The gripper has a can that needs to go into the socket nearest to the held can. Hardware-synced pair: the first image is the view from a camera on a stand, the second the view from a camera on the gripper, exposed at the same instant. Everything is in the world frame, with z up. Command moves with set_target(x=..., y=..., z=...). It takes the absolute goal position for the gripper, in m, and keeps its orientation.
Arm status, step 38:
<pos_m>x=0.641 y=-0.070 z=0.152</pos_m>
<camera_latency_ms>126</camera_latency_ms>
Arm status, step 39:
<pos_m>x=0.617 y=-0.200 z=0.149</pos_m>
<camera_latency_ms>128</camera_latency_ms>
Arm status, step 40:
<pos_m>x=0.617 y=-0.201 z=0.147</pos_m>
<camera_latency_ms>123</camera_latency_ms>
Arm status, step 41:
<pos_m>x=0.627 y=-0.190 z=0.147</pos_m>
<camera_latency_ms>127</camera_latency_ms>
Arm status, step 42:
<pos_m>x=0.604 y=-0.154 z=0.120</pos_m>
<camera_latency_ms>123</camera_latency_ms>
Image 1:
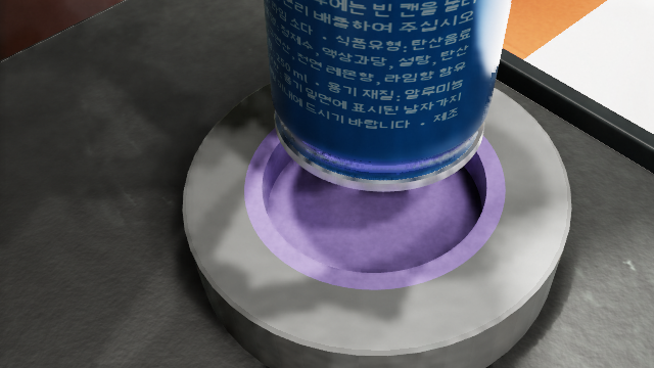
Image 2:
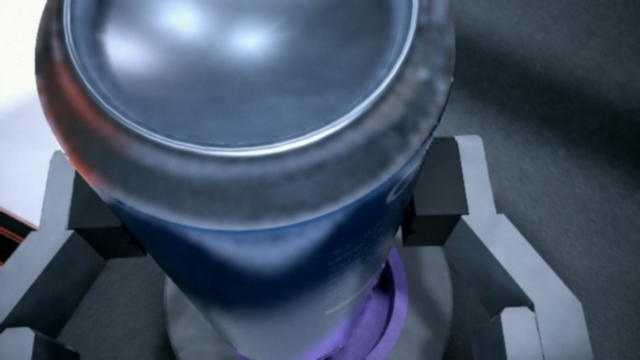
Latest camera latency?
123 ms
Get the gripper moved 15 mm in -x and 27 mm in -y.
set_target(x=0.589, y=-0.181, z=0.120)
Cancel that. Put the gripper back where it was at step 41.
set_target(x=0.627, y=-0.190, z=0.147)
